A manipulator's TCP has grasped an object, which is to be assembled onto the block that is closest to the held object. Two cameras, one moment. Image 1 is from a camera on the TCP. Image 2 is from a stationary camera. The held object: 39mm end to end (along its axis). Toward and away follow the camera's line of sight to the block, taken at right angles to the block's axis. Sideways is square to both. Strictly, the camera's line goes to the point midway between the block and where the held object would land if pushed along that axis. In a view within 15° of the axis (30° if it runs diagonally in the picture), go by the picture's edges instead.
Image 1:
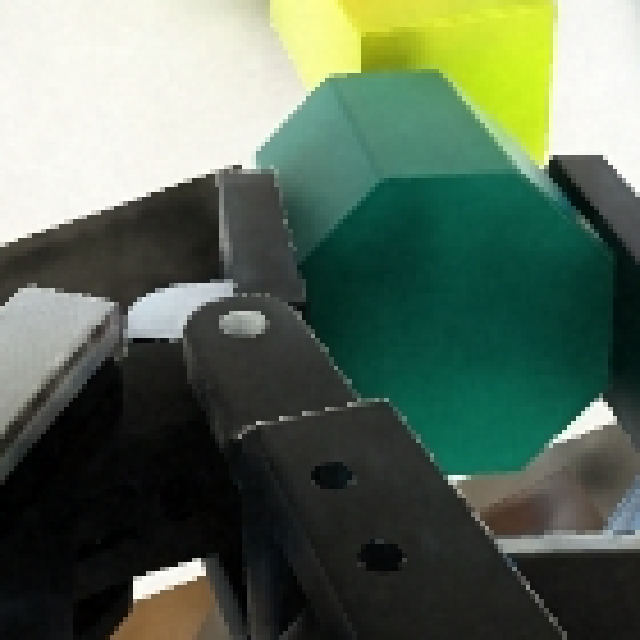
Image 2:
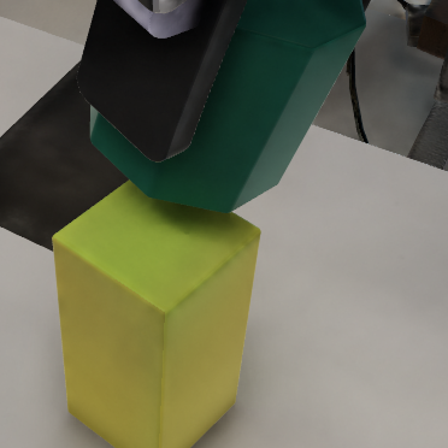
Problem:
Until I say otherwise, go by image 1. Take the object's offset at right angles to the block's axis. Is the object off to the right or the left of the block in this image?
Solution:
The left
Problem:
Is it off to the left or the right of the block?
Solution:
left
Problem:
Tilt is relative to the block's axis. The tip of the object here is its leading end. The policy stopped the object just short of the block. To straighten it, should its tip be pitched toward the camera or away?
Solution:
Its tip should be pitched toward the camera.
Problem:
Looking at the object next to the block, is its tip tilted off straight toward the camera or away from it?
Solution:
Its tip is tilted off away from the camera.
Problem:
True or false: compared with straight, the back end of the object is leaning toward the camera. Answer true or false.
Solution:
true
